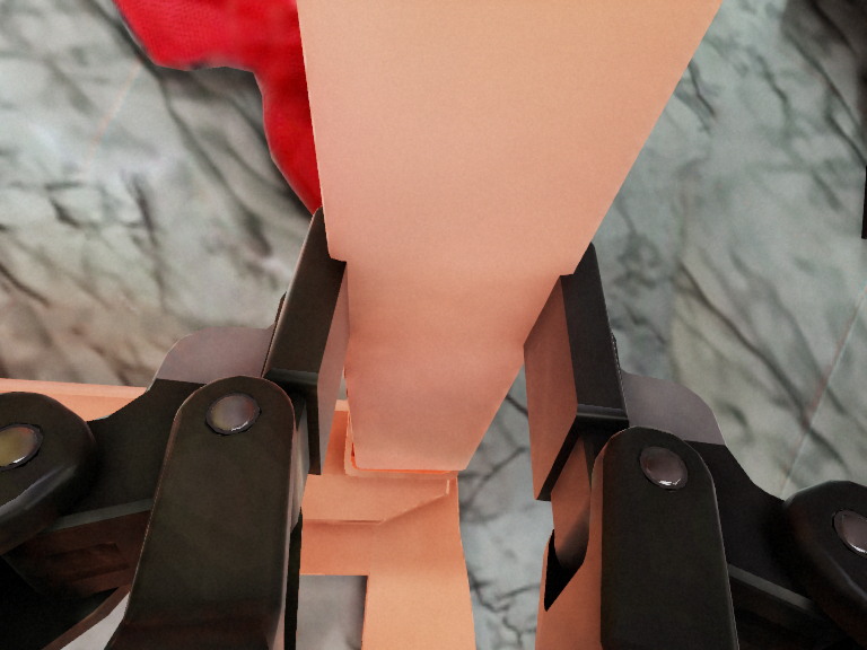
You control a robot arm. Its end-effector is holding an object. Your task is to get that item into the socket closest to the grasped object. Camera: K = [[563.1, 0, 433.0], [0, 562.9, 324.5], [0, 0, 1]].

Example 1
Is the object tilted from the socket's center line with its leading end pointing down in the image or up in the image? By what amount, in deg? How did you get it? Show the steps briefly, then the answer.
Leading end at [411, 439]
50 mm back along its center line: [422, 380]
If it were straight, that would be at [443, 469]
The difference has a component of 87.1 px up in the image
At about 4.07 px/mm, that's 87.1 / 4.07 = 21.4 mm
Its back end leans asin(21.4 / 50) = 25° that way, so its leading end points down in the image
So: Down, 25°
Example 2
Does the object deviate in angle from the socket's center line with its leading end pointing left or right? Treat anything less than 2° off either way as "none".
Right
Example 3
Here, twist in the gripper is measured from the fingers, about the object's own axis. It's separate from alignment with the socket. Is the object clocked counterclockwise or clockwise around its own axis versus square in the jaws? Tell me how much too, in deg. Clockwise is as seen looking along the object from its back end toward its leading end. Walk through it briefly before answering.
Across its leading end, its midline runs from [357, 438] to [466, 440]
Square in the fingers, that would run from [357, 433] to [466, 445]
So it's rolled about 6° counterclockwise
So: Counterclockwise, 6°
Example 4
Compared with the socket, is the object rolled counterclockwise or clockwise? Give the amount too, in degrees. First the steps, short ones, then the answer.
Across its leading end, its midline runs from [357, 438] to [466, 440]
Matched to the socket, that would run from [357, 437] to [466, 441]
So it's rolled about 1° counterclockwise
So: Counterclockwise, 1°
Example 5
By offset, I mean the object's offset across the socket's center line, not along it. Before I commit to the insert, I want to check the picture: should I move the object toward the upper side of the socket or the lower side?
Move it toward the lower side in the picture.
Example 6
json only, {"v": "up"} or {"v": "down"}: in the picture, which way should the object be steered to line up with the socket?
{"v": "down"}
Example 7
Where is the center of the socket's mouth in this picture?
[404, 443]
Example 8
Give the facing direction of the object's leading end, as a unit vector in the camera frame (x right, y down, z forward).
[-0.09, 0.47, 0.88]
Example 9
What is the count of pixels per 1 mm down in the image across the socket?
2.9
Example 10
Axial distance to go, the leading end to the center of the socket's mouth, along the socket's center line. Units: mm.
Hard to tell when looking along the axis: about 5 to 27 mm. A look from the side would help.
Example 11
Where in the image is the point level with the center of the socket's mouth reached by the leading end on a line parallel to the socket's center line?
[406, 434]
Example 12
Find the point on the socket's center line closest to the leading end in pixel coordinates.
[410, 449]
